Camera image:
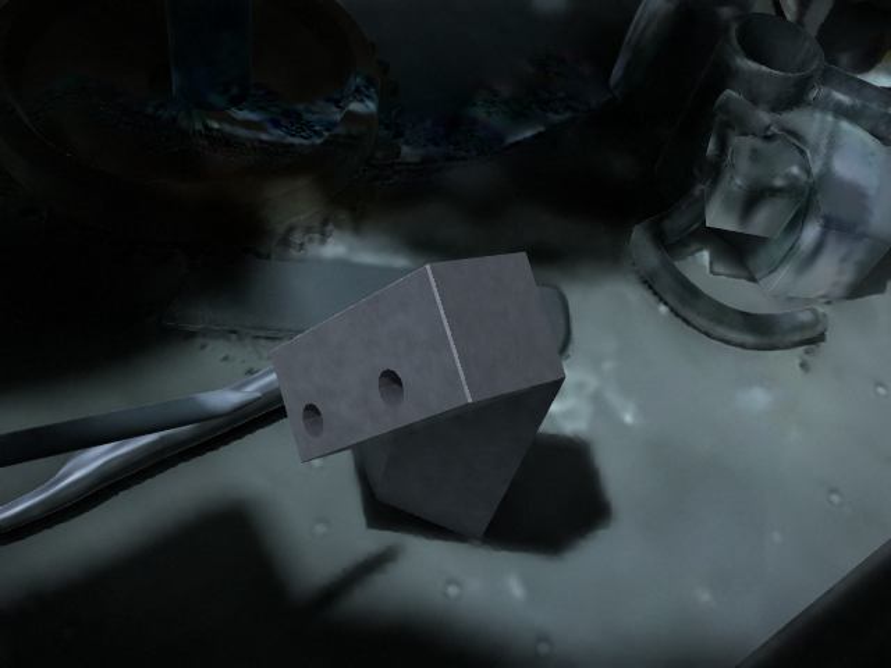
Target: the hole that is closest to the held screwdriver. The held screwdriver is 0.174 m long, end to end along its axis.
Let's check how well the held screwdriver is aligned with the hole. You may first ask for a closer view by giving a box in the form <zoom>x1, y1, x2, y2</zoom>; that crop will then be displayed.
<zoom>110, 160, 500, 550</zoom>
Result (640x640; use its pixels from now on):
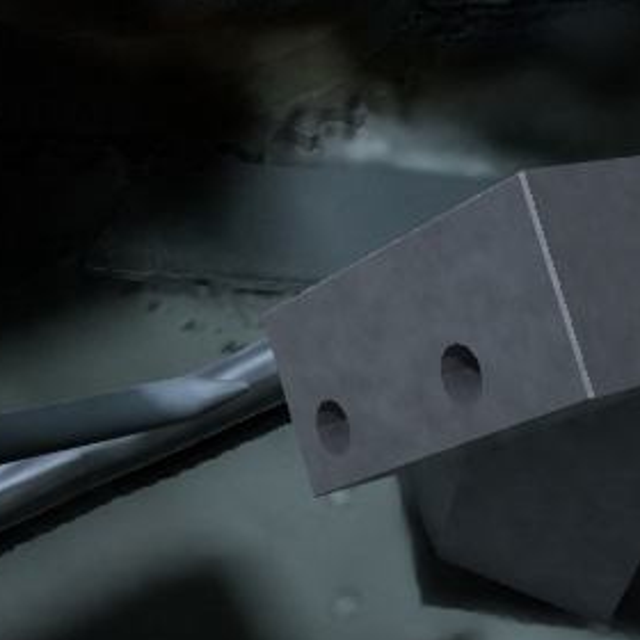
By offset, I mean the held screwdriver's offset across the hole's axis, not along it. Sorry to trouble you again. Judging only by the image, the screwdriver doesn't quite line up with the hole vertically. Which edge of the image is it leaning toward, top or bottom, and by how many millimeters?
Top, 4.4 mm
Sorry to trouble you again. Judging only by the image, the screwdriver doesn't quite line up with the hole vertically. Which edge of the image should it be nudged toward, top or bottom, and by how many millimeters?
Bottom, 4.4 mm
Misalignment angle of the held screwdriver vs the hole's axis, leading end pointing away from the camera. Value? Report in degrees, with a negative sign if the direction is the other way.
0
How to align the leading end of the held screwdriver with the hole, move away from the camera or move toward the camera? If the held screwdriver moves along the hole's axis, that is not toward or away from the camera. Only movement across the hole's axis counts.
Toward
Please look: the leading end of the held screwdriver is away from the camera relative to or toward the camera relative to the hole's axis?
Away
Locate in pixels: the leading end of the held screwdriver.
(246, 386)
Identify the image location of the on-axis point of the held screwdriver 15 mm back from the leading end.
(127, 412)
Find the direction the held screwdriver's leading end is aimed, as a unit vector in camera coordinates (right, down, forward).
[0.72, -0.14, 0.68]
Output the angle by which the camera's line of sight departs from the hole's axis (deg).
51°
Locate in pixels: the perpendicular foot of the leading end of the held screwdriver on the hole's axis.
(276, 419)
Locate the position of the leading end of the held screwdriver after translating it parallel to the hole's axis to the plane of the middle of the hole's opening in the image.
(430, 346)
